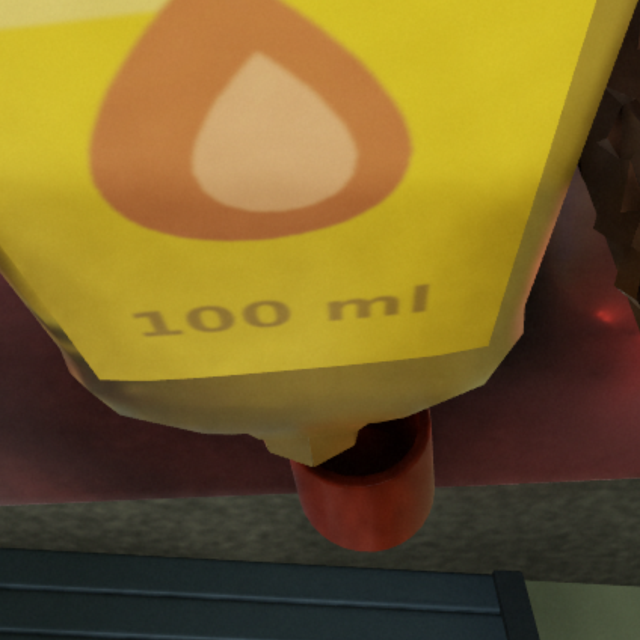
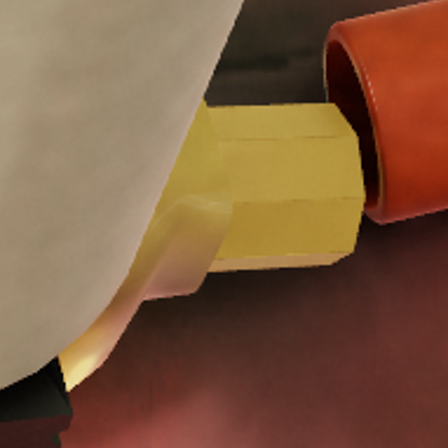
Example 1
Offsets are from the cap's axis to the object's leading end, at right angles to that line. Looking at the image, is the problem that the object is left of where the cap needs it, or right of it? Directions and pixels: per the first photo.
It's left of it.
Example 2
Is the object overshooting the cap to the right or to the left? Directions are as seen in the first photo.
left
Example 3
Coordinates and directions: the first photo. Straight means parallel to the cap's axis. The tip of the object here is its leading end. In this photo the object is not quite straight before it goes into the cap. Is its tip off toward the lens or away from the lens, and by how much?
Away from the lens, 15.9°
